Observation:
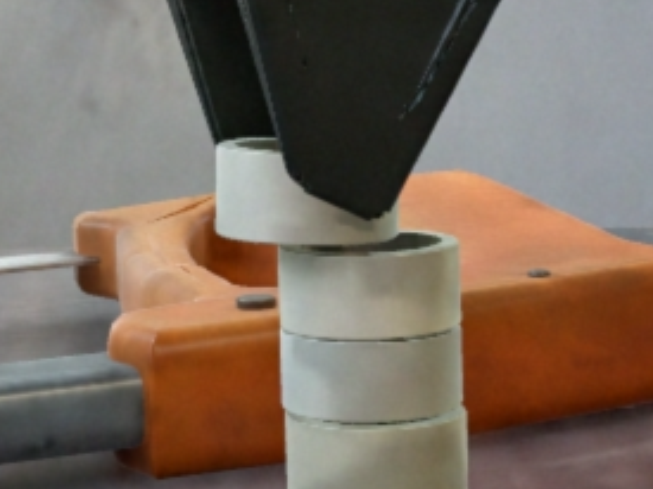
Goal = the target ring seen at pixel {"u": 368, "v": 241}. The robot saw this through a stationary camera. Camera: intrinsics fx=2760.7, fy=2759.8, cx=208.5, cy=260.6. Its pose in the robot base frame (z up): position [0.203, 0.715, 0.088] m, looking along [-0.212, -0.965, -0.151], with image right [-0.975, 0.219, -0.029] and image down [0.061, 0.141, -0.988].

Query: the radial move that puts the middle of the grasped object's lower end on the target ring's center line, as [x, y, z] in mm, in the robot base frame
[-7.6, -0.5, 0.0]

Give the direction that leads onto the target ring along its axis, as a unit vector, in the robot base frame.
[0.00, 0.00, -1.00]

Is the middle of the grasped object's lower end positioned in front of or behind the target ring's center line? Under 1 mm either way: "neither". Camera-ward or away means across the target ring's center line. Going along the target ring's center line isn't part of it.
in front

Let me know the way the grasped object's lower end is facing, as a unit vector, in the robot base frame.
[0.05, 0.01, -1.00]

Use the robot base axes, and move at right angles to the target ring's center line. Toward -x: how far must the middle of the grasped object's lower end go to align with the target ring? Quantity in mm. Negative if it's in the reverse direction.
7.6

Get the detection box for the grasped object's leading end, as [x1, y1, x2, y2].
[215, 223, 397, 246]

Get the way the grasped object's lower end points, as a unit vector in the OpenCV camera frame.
[-0.02, 0.99, 0.13]

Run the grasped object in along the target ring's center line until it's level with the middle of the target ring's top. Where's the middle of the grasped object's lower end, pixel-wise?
(306, 245)

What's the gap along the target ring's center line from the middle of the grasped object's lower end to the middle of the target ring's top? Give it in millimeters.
1.3 mm

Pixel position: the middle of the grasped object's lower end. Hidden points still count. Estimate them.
(306, 234)
